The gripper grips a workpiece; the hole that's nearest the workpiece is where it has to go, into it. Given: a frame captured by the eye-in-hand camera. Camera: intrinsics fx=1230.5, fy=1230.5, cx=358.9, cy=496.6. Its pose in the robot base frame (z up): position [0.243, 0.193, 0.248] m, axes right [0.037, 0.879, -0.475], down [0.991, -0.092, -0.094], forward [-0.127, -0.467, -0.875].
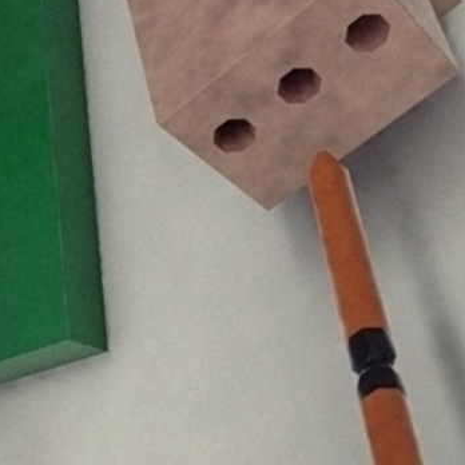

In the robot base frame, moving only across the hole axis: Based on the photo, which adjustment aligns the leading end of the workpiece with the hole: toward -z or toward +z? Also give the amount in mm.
-z, 0.2 mm

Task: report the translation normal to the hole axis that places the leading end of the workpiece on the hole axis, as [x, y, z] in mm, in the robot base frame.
[0.1, -0.1, -0.2]

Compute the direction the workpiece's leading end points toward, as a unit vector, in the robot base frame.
[-0.83, -0.37, -0.41]

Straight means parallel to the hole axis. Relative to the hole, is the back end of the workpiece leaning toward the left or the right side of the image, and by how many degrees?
Toward the left side, 3 degrees

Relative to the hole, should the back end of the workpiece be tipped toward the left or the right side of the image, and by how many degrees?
Toward the right side, 3 degrees

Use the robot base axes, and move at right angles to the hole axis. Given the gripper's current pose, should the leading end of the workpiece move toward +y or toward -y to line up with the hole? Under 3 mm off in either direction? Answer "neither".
neither

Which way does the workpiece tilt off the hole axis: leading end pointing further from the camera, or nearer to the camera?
Further

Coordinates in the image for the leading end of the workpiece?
[323, 156]

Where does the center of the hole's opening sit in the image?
[299, 86]

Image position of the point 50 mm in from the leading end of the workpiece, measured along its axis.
[370, 350]

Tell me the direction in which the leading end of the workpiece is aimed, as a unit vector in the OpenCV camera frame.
[-0.16, -0.75, 0.64]

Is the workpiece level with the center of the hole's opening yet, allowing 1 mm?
No

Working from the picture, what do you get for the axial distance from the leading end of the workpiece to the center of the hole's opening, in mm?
18.8 mm

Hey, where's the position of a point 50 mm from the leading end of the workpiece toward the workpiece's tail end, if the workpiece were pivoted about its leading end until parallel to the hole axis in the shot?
[398, 381]

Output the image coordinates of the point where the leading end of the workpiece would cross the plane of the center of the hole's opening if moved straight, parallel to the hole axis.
[299, 84]

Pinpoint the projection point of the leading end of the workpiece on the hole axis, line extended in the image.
[323, 157]
